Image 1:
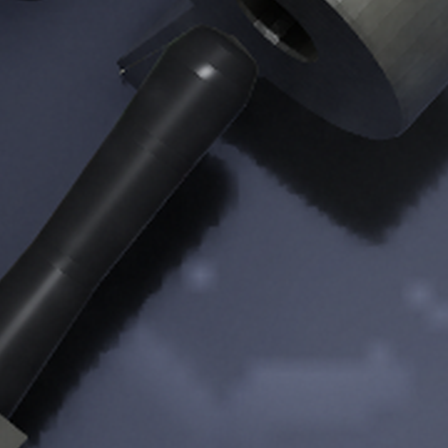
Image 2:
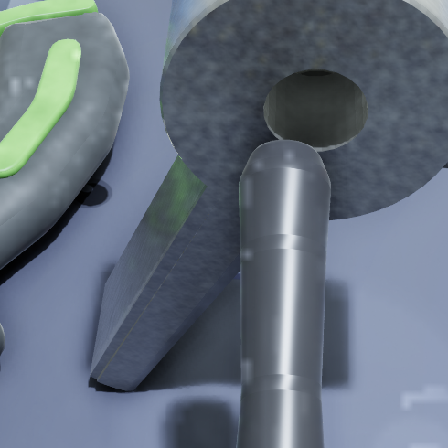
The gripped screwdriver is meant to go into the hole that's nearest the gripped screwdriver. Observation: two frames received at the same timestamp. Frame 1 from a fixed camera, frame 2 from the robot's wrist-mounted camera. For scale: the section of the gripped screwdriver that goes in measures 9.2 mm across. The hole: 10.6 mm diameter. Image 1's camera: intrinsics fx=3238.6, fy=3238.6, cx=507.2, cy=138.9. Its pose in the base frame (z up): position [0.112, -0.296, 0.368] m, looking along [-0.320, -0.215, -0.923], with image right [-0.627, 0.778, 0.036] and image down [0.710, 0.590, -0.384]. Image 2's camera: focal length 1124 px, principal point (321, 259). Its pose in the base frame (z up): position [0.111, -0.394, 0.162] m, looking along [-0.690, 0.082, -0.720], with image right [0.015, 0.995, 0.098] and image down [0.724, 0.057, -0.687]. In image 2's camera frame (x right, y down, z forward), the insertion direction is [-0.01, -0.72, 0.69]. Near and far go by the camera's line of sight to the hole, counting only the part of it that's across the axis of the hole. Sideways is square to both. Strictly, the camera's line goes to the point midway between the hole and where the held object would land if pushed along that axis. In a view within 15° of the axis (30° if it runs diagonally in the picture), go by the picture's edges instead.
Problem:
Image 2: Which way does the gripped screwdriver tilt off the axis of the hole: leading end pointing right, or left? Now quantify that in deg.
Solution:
0 deg
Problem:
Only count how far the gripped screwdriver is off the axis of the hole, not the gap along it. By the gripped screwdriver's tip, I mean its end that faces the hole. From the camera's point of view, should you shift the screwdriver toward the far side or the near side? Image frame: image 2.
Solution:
The near side
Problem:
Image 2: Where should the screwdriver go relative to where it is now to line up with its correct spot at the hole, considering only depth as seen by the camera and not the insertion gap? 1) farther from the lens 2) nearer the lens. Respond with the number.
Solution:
2
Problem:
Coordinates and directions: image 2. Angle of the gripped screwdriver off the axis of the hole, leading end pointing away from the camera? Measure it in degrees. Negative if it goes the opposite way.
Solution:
-17
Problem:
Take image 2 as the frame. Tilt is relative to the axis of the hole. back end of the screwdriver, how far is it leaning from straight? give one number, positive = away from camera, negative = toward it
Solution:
+17°
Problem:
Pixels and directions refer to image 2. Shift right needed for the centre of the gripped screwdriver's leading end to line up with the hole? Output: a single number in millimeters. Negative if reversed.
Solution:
3.1
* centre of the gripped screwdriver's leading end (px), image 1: (235, 37)
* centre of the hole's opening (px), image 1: (274, 22)
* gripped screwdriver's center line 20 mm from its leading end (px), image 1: (108, 205)
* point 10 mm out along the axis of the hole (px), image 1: (204, 97)
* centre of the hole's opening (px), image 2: (315, 111)
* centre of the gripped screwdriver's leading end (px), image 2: (285, 149)
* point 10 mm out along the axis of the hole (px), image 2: (316, 177)
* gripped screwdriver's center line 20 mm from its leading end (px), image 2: (282, 329)
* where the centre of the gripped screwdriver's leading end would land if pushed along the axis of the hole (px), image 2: (286, 133)
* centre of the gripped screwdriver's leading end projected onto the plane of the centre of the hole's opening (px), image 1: (253, 18)
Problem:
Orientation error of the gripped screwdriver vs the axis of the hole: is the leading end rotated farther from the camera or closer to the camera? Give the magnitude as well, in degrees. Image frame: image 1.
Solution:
16 deg closer
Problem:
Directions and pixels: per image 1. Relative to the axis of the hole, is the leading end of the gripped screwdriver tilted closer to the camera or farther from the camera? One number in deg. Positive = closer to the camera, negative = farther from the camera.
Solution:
16
